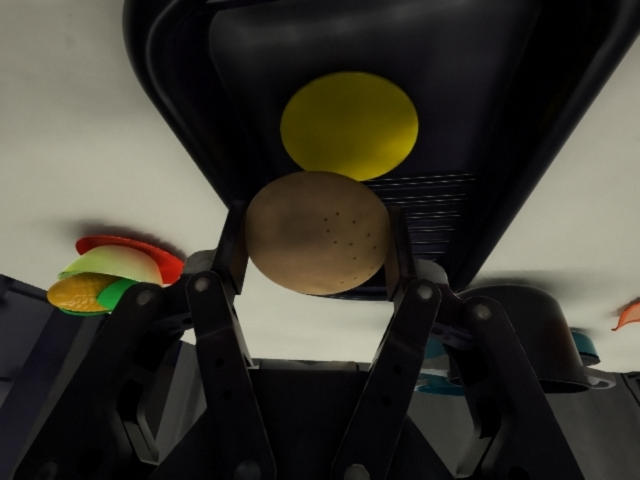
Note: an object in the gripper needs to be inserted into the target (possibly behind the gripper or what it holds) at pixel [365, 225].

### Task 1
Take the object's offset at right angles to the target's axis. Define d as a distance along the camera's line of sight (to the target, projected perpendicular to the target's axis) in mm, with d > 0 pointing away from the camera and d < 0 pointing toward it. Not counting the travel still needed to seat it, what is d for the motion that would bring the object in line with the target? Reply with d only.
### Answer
19
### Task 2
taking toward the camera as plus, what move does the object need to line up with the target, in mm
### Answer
-19 mm
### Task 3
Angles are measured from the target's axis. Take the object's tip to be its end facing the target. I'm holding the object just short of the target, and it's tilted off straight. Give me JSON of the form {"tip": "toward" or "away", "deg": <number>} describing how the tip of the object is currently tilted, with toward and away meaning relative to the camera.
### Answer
{"tip": "away", "deg": 15}
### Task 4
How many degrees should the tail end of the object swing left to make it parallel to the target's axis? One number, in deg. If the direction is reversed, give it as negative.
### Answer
2
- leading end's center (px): (317, 230)
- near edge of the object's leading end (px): (314, 168)
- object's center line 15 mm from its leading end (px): (316, 252)
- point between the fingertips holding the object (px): (318, 206)
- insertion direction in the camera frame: [0.08, -0.86, 0.51]
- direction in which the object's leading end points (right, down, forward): [0.04, -0.70, 0.71]
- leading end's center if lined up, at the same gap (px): (365, 251)
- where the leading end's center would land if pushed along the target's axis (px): (320, 203)
